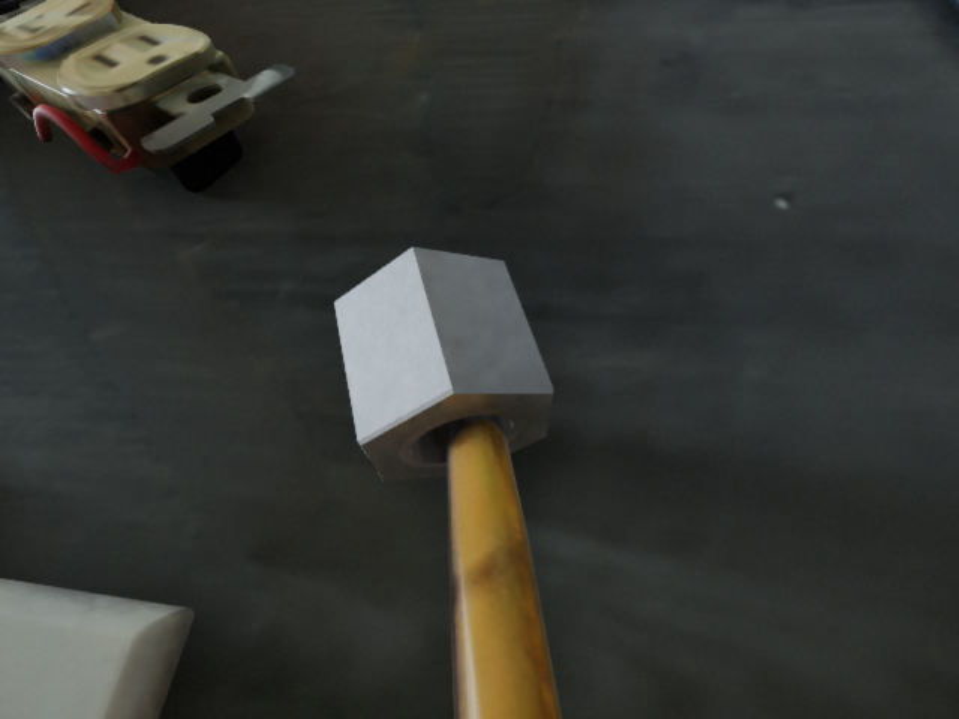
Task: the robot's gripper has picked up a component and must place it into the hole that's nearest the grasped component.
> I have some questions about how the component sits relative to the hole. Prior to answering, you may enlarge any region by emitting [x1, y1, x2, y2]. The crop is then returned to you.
[300, 220, 710, 630]
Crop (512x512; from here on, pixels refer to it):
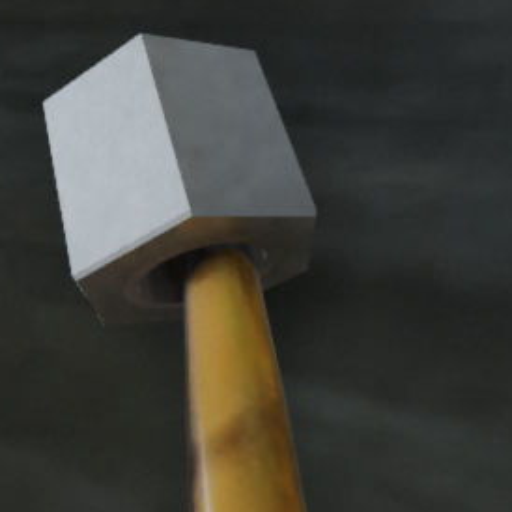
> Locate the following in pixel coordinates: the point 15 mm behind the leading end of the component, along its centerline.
(235, 401)
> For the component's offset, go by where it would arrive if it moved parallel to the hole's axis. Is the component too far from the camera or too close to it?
Too close to the camera, by 3.7 mm.
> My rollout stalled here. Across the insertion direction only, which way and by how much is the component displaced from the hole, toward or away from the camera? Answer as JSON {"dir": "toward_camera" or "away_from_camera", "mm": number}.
{"dir": "toward_camera", "mm": 3.7}
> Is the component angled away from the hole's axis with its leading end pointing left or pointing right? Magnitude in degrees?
right, 8°
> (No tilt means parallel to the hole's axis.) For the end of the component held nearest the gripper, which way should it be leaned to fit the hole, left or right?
right
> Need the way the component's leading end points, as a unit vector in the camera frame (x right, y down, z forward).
[-0.09, -0.66, 0.74]
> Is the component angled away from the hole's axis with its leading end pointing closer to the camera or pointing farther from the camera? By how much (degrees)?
farther, 18°
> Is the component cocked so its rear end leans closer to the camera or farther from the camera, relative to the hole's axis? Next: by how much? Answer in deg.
closer, 18°
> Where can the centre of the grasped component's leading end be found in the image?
(220, 268)
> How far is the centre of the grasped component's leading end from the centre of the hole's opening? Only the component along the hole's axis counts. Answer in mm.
1.3 mm
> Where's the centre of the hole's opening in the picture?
(203, 274)
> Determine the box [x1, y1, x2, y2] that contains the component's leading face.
[185, 244, 255, 290]
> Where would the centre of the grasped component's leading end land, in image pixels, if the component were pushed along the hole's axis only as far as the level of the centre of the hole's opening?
(217, 257)
